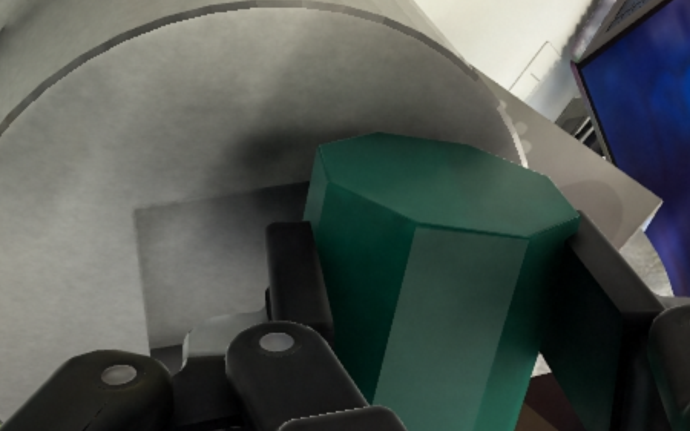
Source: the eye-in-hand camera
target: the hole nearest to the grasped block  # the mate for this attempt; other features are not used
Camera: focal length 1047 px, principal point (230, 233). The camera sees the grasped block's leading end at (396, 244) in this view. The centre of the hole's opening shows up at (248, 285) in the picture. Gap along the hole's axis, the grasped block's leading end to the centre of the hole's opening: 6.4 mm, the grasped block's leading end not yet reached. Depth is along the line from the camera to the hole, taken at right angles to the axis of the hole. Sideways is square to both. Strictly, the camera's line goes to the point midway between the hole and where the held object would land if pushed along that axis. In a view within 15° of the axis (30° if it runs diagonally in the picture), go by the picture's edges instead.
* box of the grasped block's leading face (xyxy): [323, 129, 476, 348]
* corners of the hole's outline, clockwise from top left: (131, 207), (352, 174), (348, 353), (154, 386)
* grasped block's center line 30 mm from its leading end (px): (428, 329)
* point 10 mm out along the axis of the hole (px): (259, 320)
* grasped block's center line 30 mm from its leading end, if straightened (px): (458, 356)
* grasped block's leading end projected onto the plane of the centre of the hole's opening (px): (385, 224)

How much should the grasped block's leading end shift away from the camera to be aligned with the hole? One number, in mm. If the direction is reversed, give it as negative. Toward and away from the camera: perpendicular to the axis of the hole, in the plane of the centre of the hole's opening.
0

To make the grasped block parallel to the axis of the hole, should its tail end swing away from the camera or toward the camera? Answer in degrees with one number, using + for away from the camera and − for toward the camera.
13

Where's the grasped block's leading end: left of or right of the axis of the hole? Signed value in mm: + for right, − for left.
27

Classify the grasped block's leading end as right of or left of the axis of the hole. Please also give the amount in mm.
right, 27 mm

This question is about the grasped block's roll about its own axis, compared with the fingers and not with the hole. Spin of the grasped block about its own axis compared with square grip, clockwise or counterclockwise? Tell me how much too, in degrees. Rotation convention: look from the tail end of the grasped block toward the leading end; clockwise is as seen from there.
clockwise, 11°

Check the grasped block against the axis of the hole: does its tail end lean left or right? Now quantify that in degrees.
left, 5°

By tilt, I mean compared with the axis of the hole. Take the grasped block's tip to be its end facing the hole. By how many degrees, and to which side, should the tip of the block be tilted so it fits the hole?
5° to the left

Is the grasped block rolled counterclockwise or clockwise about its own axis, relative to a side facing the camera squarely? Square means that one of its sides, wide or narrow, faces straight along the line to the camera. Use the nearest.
clockwise

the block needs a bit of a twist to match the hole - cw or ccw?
ccw
